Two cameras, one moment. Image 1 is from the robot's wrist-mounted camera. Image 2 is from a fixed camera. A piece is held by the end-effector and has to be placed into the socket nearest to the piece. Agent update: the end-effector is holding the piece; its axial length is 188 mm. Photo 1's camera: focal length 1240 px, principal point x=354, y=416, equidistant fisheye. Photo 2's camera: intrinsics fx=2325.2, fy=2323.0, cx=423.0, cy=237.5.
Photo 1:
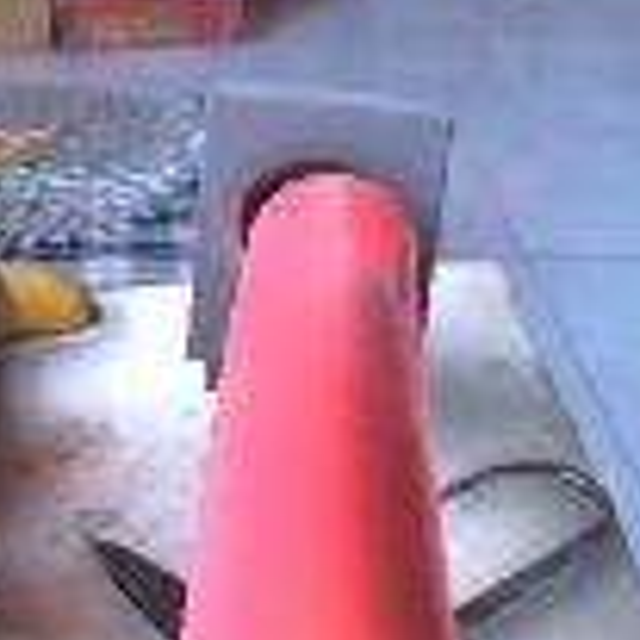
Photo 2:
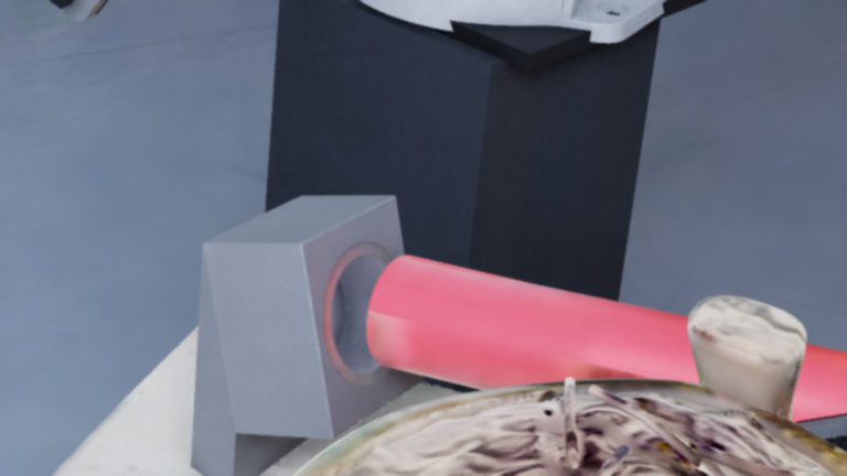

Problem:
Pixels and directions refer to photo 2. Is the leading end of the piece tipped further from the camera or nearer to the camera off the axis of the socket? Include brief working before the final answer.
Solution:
If it were straight, the piece would be seen about 57° from end-on
It's seen about 62° from end-on
Its rear end leans 62 - 57 = 5° further from the camera, so its leading end points nearer to the camera
Final answer: Nearer
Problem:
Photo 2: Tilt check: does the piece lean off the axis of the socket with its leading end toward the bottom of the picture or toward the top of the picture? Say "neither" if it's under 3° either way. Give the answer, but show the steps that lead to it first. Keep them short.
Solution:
Leading end at x=394, y=310
50 mm back along its center line: x=532, y=341
If it were straight, that would be at x=529, y=314
The difference has a component of 27.4 px toward the bottom of the picture
At about 3.22 px/mm, that's 27.4 / 3.22 = 8.5 mm
Its rear end leans asin(8.5 / 50) = 10° that way, so its leading end points toward the top of the picture
Final answer: Up
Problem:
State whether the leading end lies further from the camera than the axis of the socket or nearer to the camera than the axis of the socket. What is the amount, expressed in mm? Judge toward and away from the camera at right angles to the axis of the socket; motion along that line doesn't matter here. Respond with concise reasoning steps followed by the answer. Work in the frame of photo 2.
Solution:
Leading end at x=394, y=310, socket at x=365, y=314
Gap along the axis ≈ 8.7 mm
Pushed straight in, it lands at x=371, y=309
Its miss has a component of 5.8 px further from the camera
Scale that way ≈ 1.72 px/mm
Offset = 5.8 / 1.72 = 3.4 mm
Final answer: Further, 3.4 mm
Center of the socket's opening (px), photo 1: x=316, y=241
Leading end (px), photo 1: x=332, y=248
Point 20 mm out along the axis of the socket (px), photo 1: x=314, y=260
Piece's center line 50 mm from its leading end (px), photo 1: x=331, y=353
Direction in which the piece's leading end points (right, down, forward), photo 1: [-0.01, -0.51, 0.86]
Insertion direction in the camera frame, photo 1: [-0.01, -0.34, 0.94]
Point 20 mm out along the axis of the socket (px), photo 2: x=418, y=316
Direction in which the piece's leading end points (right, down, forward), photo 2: [-0.87, -0.18, 0.46]
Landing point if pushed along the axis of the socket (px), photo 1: x=332, y=240
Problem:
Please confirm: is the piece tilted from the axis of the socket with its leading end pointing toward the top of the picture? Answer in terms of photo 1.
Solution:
Yes
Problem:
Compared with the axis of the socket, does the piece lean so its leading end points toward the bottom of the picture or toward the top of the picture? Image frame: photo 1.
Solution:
Up
